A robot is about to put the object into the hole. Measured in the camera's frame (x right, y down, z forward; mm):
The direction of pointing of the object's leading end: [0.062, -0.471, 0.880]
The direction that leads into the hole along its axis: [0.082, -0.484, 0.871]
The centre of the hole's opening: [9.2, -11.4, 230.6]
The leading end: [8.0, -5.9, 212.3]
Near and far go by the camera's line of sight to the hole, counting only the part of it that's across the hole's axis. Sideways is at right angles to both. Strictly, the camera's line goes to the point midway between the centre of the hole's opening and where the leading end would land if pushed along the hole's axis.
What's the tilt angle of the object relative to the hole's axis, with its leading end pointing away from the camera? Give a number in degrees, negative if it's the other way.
1
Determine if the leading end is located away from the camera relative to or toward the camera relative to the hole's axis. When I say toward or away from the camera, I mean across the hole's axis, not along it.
toward
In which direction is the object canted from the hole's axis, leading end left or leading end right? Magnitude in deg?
1° left
